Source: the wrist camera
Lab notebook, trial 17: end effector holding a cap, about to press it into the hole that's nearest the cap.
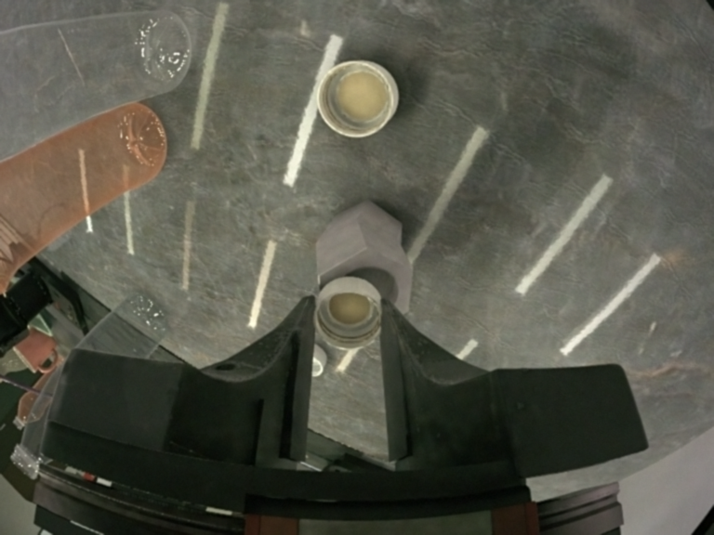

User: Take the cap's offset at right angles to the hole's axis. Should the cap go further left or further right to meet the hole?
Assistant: right
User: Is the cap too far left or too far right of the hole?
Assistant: left
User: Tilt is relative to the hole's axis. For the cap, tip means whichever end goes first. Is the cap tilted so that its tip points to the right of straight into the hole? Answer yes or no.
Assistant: yes
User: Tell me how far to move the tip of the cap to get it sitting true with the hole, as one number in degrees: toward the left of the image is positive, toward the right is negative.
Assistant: 7°
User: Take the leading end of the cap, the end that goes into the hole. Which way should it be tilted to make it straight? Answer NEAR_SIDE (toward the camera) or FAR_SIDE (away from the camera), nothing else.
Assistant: NEAR_SIDE
